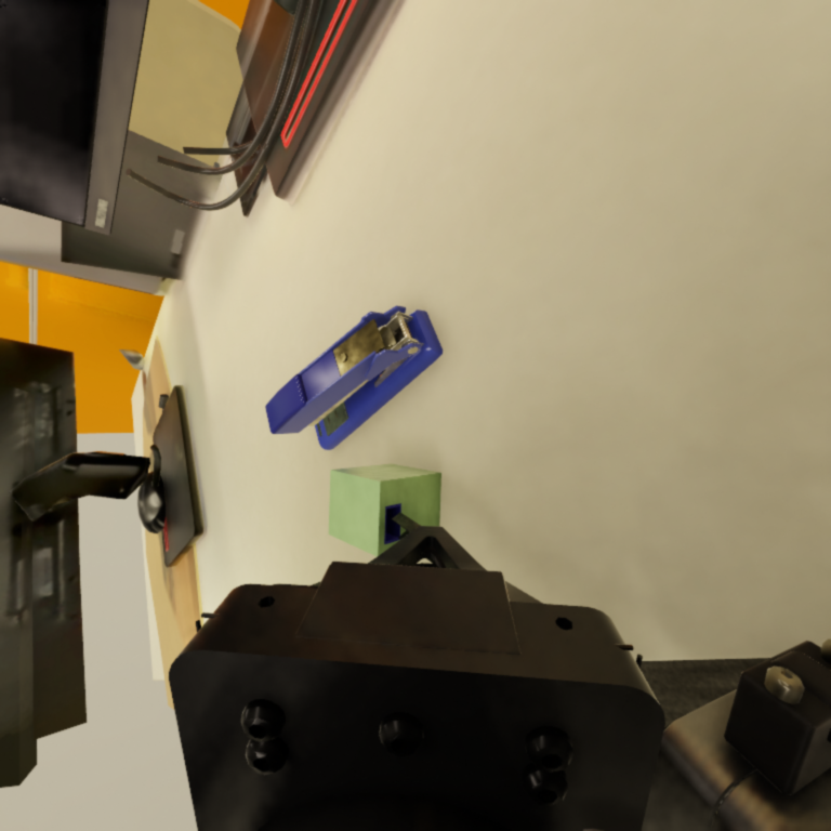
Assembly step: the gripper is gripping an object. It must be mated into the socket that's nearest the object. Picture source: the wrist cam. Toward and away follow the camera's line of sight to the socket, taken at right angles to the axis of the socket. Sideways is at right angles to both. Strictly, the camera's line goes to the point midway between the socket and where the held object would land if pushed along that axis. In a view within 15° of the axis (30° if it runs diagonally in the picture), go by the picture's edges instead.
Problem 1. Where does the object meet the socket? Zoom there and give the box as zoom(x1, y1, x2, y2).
zoom(340, 460, 450, 570)
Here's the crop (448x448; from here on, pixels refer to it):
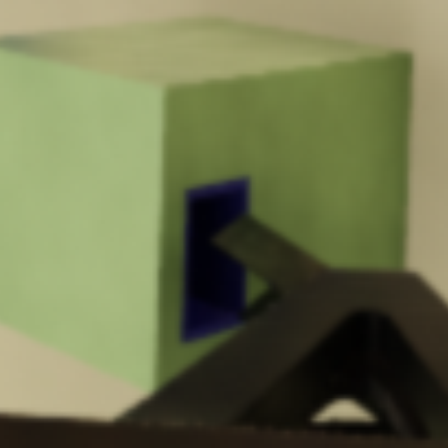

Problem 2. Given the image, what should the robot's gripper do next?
Tilt the object's rear end 11° up in the image, pivoting on its leading end. Roll it 29° clockwise, as seen from its rear end. Then push it straight in.

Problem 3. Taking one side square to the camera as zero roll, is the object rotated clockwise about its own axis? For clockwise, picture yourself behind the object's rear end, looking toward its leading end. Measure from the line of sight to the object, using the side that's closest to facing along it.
Yes
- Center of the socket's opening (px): (216, 258)
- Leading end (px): (242, 265)
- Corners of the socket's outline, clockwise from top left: (190, 199), (245, 188), (240, 315), (186, 331)
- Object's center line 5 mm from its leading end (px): (268, 283)
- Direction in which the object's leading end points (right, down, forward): [-0.64, -0.19, 0.75]
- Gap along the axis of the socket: 4.0 mm
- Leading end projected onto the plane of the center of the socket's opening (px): (218, 257)
